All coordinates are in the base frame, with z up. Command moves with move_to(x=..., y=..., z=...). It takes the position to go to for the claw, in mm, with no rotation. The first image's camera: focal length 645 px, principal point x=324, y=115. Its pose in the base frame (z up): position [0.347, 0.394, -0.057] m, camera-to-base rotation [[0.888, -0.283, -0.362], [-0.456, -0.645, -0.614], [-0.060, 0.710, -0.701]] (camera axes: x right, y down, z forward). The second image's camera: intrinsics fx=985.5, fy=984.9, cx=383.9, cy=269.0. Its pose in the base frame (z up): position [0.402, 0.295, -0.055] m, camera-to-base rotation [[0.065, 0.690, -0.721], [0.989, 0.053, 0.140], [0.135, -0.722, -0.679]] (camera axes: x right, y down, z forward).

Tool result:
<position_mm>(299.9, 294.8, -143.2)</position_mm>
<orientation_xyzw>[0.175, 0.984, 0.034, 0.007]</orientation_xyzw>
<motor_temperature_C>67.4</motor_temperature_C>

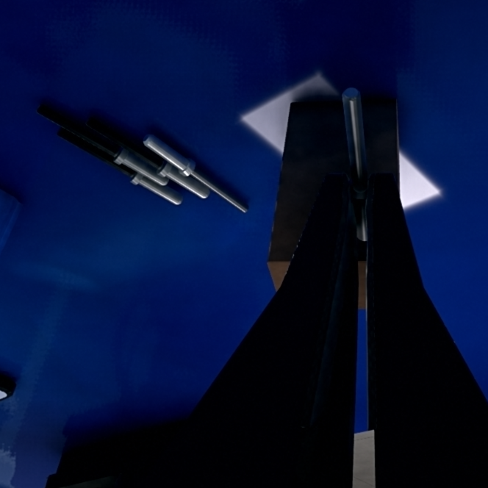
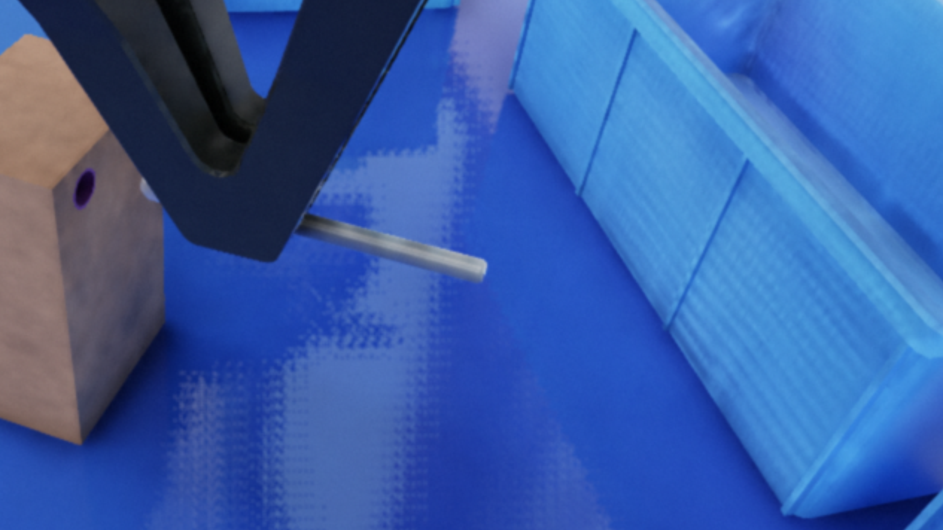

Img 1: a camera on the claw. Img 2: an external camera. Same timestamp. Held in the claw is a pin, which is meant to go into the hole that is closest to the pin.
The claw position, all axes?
(299.9, 294.8, -143.2)

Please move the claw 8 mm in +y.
move_to(x=299.9, y=302.8, z=-143.2)

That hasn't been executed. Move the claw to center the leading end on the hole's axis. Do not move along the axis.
move_to(x=299.5, y=295.0, z=-148.1)
